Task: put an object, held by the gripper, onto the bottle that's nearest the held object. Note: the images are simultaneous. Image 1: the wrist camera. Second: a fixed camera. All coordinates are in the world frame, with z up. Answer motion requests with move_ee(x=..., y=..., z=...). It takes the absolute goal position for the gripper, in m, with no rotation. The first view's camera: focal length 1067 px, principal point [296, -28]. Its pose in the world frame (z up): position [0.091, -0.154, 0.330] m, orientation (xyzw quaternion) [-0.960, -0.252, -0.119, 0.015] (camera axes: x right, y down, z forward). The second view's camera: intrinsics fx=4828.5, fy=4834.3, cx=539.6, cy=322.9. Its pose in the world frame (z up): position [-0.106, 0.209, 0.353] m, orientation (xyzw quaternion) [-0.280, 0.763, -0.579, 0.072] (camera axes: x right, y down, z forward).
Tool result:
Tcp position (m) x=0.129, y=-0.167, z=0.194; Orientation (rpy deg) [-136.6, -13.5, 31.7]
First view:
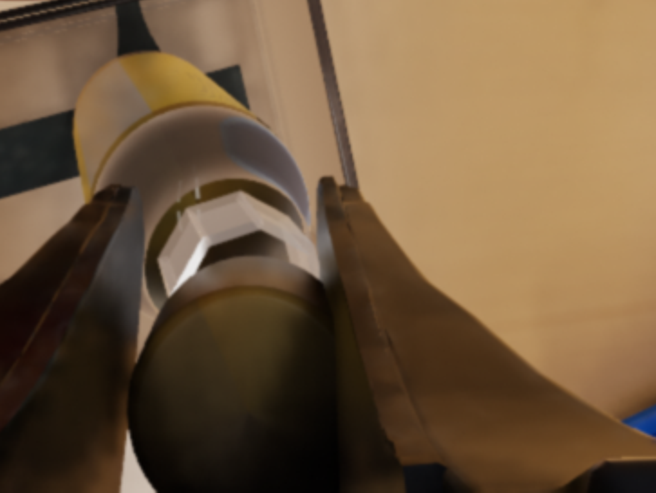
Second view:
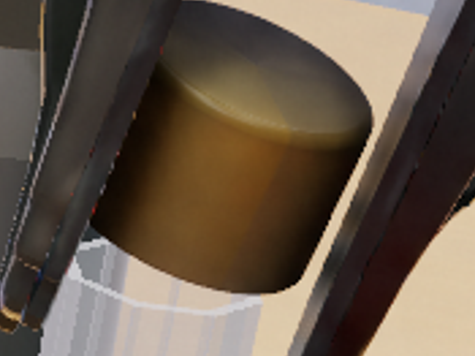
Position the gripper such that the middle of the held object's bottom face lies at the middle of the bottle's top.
move_ee(x=0.126, y=-0.161, z=0.190)
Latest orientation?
[-136.6, -13.5, 31.7]
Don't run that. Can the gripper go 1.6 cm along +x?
move_ee(x=0.145, y=-0.167, z=0.194)
